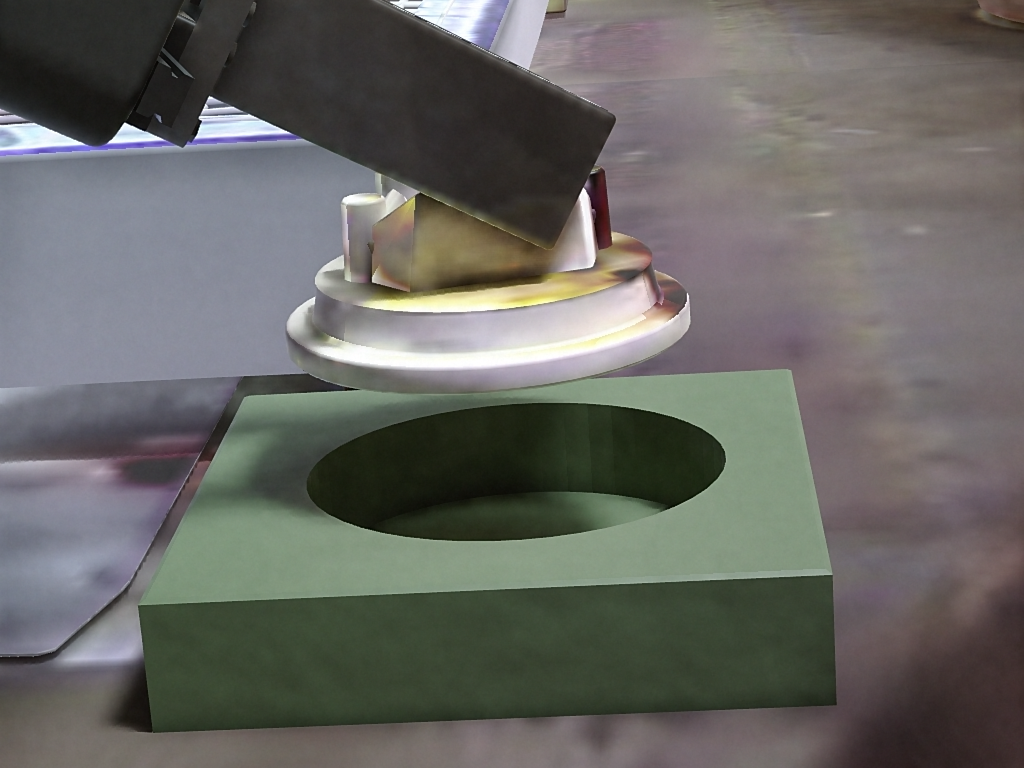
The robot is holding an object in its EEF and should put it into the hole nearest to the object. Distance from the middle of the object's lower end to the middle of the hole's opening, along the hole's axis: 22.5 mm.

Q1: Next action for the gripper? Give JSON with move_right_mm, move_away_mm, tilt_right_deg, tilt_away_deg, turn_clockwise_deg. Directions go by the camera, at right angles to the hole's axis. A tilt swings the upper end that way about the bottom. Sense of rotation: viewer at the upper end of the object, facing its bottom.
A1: {"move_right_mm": 2.9, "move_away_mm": -3.0, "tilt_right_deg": 0, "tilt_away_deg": 0, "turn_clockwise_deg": 0}
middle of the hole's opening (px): (515, 466)
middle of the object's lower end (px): (488, 334)
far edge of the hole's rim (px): (510, 404)
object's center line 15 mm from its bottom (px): (482, 247)
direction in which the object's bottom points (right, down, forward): [0.07, 0.95, 0.29]
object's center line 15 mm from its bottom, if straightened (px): (482, 247)
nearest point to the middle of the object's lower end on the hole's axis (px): (506, 338)
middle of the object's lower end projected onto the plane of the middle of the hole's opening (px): (498, 462)
